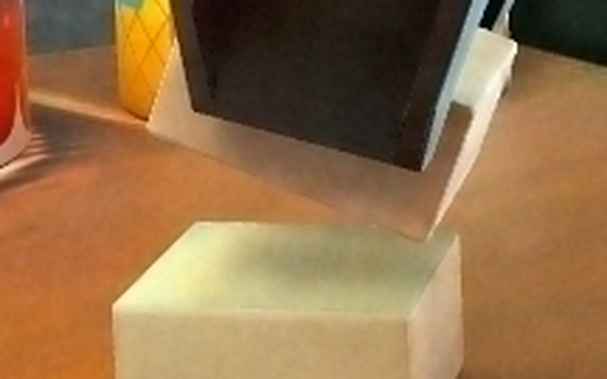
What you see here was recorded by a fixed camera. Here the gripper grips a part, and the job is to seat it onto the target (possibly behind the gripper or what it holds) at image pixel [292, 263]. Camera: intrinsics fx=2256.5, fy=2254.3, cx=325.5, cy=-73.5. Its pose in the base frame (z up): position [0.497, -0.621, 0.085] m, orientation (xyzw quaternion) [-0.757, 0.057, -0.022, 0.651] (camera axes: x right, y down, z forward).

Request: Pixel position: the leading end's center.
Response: (317, 149)

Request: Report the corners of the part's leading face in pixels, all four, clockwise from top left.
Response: (141, 133), (224, 64), (474, 163), (425, 248)

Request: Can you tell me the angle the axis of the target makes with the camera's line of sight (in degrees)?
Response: 73°

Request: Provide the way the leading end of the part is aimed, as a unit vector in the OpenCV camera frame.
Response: [-0.32, 0.92, 0.22]

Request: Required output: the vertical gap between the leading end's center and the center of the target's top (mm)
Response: 11.4 mm

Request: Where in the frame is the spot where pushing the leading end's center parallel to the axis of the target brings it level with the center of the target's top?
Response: (322, 257)

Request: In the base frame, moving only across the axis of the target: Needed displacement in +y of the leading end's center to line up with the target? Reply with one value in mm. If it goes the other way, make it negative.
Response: -1.3

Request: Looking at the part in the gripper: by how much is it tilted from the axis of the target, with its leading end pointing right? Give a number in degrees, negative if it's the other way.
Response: -21

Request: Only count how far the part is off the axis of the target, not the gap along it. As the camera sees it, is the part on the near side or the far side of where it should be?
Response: the far side

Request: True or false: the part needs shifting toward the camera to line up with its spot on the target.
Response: True

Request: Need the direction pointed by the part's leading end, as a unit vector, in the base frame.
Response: [-0.35, 0.12, -0.93]

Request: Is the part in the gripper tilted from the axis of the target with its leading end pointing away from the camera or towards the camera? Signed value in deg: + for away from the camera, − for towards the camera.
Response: 5

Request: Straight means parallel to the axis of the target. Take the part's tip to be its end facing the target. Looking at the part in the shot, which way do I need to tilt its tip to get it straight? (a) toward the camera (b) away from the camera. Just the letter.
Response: a

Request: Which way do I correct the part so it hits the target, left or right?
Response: left

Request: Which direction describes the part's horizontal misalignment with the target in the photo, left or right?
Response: Right

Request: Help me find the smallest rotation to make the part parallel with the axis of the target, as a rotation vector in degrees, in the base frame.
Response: [-7, -20, 0]

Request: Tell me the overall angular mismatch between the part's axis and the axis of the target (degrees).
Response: 22°
